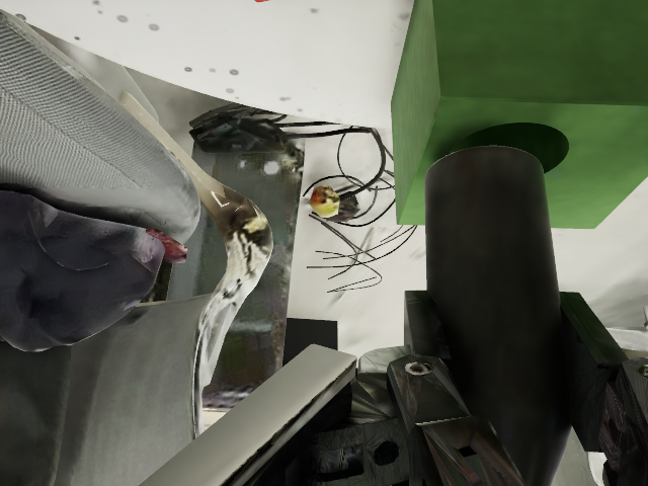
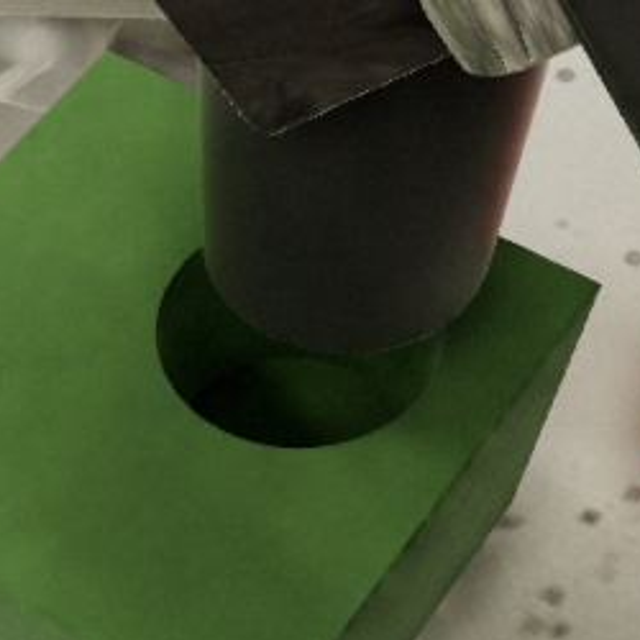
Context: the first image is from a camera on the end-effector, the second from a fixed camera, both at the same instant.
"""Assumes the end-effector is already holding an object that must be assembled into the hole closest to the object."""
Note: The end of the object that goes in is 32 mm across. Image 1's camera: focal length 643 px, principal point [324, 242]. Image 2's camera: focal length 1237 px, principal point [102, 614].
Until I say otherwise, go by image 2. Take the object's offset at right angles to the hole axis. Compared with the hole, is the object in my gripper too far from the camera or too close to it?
It's too far from the camera.

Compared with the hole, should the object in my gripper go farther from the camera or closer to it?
It should go closer to the camera.

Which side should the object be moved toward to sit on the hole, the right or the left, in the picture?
left

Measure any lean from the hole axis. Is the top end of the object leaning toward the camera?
No
